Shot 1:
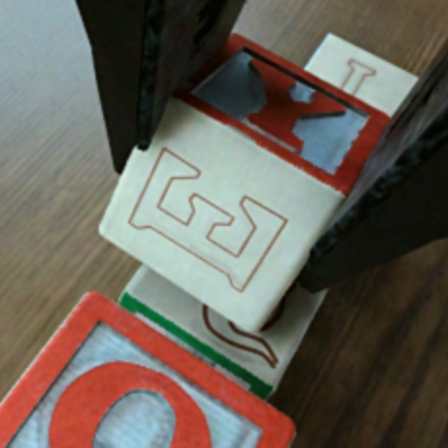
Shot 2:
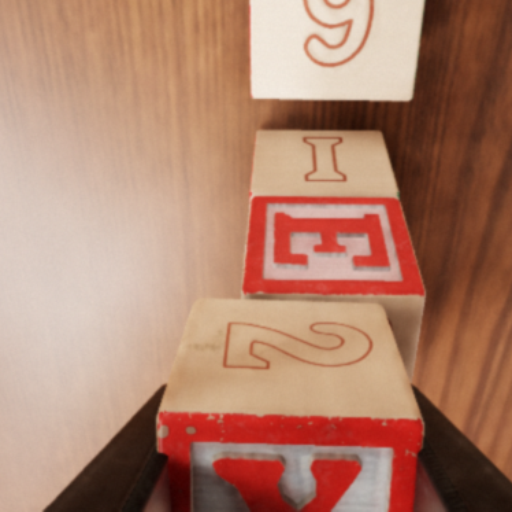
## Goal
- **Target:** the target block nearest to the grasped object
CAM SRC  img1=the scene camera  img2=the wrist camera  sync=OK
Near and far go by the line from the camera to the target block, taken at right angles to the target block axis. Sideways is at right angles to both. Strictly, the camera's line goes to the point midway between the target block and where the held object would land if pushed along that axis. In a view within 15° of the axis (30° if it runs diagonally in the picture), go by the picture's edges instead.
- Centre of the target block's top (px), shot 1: [235, 276]
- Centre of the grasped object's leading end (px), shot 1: [206, 239]
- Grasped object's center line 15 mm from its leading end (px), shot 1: [242, 175]
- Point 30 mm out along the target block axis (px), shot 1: [297, 174]
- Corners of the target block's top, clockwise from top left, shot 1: [201, 180], [342, 262], [276, 390], [121, 290]
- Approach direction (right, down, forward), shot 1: [-0.12, 0.61, 0.78]
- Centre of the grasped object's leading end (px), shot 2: [285, 384]
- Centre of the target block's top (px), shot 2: [329, 363]
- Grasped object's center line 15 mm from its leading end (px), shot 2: [286, 444]
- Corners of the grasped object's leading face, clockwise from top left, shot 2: [192, 296], [385, 301], [372, 465], [193, 460]
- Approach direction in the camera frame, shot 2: [0.01, -0.50, 0.86]
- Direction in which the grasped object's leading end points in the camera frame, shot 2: [0.00, -0.25, 0.97]
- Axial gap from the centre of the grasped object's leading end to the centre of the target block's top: 4.7 mm
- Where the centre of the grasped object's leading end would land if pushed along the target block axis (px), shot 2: [285, 362]
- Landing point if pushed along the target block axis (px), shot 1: [199, 254]
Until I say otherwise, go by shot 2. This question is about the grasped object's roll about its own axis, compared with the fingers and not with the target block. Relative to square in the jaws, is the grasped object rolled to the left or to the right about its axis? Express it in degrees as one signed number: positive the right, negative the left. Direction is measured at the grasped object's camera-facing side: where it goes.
+1
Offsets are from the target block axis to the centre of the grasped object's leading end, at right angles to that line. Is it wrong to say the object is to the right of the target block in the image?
Yes
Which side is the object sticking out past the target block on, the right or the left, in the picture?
left
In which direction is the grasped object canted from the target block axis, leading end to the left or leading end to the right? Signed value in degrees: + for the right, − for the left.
-1
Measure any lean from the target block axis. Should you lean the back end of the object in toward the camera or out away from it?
away
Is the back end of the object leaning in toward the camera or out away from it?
toward
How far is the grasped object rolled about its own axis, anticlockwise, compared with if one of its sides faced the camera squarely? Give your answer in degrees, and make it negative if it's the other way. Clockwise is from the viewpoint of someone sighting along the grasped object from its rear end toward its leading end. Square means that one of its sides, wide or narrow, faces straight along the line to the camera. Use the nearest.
-2
